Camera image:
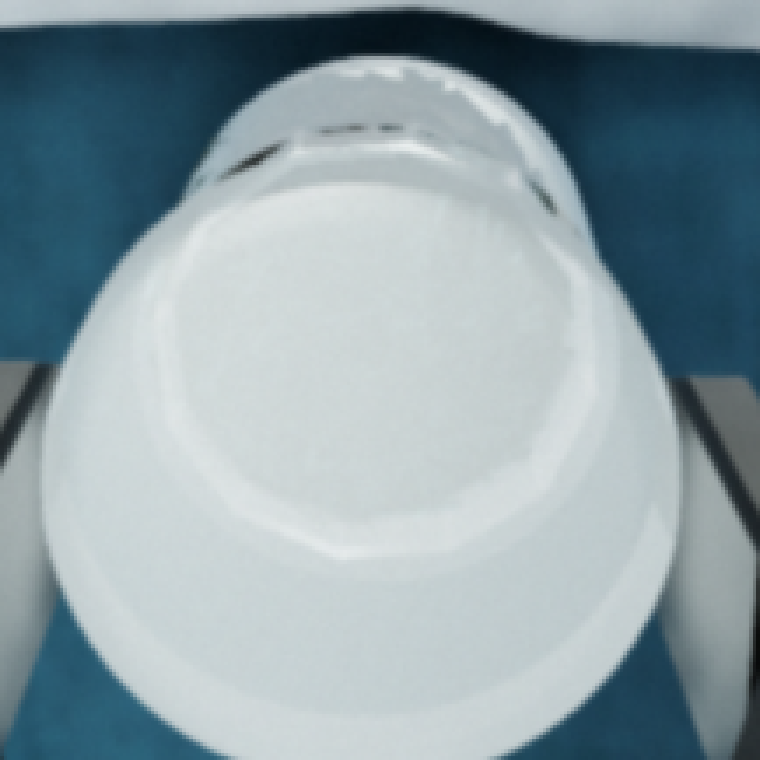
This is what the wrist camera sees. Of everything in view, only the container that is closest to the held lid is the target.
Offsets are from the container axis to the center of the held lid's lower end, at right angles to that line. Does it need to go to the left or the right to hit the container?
right

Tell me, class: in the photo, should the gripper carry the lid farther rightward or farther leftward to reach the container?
It should carry it farther rightward.

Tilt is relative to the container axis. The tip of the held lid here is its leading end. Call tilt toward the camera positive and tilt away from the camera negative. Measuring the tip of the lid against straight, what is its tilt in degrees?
-3°

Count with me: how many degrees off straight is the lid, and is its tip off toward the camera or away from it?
3 degrees, away from the camera.

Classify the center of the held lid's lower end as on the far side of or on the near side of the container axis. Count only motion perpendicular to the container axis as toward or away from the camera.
near side

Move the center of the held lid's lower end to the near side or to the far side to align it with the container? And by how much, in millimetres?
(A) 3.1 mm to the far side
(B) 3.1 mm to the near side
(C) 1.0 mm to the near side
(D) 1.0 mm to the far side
A

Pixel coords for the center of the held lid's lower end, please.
[360, 440]

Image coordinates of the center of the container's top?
[374, 356]

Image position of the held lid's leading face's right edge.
[659, 464]

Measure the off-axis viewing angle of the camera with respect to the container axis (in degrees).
22°

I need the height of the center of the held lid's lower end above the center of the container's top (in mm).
27.9 mm

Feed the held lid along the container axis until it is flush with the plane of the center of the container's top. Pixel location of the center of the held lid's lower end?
[370, 329]
